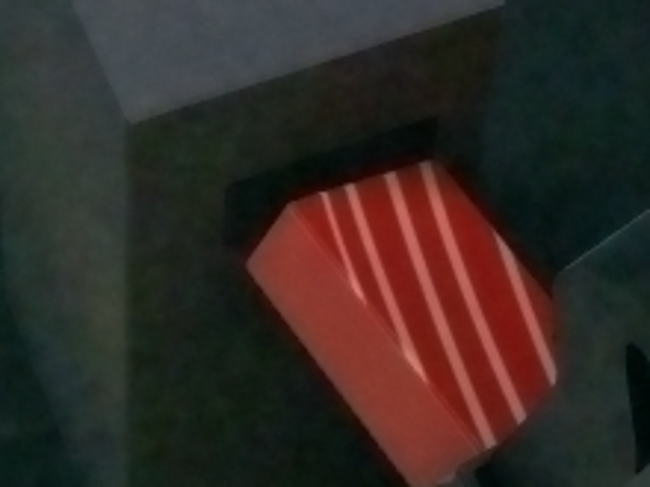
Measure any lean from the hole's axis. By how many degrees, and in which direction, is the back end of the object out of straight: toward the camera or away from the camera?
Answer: 10.5°, away from the camera

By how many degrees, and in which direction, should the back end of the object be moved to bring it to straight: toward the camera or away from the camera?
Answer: 10.5°, toward the camera

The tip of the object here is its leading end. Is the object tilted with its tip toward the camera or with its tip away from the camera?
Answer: It's tilted 10.5° with its tip toward the camera.

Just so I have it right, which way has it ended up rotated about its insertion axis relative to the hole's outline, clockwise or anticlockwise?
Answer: Clockwise

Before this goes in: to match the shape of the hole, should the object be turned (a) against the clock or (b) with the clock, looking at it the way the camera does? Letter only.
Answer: a

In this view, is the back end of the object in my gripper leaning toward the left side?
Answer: No

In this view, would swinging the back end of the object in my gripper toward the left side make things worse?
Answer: No

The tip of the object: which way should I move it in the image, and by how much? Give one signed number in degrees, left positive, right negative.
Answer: -9.8°
